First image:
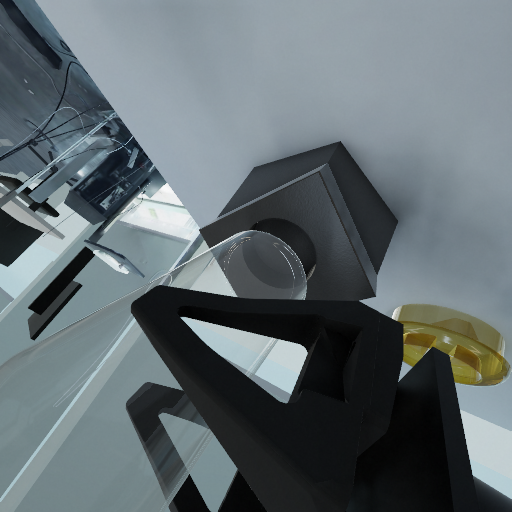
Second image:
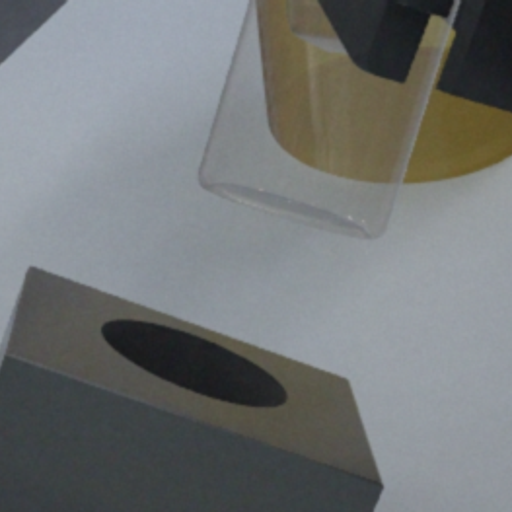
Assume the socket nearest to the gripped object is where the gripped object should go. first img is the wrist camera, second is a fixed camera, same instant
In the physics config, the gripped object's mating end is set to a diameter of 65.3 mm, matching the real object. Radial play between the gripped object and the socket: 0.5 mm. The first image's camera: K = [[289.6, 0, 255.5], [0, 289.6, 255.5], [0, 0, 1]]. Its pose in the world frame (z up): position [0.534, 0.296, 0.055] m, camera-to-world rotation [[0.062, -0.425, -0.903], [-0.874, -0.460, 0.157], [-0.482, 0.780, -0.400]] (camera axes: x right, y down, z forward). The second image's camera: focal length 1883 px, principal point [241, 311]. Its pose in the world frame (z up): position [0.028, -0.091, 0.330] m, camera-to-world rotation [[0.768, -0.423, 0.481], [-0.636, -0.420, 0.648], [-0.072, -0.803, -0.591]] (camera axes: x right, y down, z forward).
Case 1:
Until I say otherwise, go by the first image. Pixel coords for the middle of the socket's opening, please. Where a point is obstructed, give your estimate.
[277, 255]

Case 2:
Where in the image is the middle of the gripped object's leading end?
[261, 276]

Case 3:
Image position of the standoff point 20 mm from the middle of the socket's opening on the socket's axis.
[270, 265]

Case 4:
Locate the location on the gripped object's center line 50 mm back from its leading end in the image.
[218, 315]

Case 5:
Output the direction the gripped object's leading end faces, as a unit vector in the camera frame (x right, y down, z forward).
[0.47, -0.35, 0.81]

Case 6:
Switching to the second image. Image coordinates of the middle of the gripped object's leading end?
[289, 212]

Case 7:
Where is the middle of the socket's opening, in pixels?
[194, 362]

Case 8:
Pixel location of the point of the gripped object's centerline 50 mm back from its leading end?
[333, 66]

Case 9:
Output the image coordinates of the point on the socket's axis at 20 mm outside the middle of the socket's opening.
[216, 308]

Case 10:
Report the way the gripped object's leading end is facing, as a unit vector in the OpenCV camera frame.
[-0.29, 0.95, 0.15]

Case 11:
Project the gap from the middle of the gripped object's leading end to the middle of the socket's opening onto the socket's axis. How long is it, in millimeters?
57.5 mm

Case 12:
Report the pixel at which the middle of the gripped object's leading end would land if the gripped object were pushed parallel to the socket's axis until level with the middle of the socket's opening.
[227, 367]

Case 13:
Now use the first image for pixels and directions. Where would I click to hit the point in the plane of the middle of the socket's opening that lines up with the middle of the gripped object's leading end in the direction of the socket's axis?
[285, 243]

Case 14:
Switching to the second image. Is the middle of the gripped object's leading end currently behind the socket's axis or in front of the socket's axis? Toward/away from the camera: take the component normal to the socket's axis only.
behind

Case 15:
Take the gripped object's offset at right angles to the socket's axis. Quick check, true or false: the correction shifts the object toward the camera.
True

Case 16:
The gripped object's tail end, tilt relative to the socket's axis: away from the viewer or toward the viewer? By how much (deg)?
away, 5 deg
